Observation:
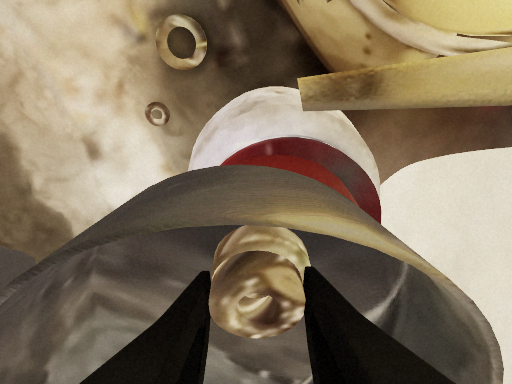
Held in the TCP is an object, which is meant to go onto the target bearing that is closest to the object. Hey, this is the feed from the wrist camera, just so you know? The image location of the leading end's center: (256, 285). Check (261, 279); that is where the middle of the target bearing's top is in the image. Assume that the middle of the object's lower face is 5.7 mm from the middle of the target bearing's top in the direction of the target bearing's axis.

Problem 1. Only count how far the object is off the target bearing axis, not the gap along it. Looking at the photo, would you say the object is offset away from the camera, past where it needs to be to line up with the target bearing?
No
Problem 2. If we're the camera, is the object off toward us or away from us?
toward us
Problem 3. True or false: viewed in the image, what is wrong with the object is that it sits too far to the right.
False
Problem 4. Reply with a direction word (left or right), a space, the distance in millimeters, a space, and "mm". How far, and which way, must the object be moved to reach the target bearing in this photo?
right 2.0 mm
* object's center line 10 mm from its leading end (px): (257, 307)
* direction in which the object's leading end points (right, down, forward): [-0.01, -0.49, 0.87]
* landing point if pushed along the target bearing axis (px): (256, 275)
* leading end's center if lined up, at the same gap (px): (262, 289)
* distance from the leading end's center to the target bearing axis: 3.1 mm
